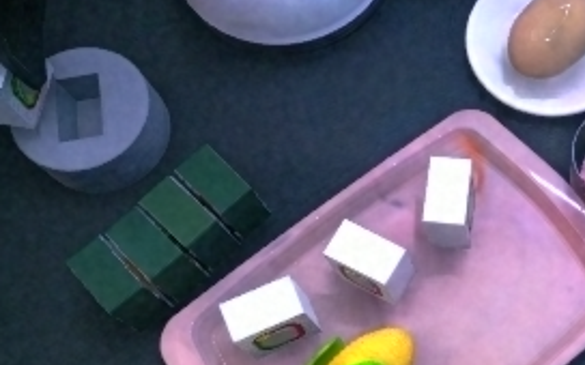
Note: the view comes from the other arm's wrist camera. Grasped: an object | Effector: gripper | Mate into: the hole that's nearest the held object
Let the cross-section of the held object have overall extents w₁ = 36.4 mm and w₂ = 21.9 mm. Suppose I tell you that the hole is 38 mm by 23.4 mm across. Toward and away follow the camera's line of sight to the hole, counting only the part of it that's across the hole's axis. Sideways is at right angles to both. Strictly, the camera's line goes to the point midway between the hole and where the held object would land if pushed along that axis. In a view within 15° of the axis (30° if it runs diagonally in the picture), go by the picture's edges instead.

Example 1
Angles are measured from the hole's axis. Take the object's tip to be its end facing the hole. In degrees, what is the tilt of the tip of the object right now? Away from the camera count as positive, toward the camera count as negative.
+5°
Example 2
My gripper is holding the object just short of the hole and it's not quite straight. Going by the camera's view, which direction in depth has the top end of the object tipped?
Toward the camera
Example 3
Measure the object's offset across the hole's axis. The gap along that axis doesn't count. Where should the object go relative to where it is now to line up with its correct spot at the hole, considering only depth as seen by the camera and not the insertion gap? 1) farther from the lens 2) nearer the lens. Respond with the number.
2
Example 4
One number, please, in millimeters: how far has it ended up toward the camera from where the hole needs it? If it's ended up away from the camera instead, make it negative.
-20.2 mm
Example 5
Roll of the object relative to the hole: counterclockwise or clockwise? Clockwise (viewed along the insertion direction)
Clockwise
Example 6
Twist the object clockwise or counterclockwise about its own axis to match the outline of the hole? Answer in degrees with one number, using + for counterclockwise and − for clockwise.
19
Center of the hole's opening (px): (78, 107)
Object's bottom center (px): (24, 95)
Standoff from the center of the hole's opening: 7.3 mm
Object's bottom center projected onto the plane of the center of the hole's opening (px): (32, 102)
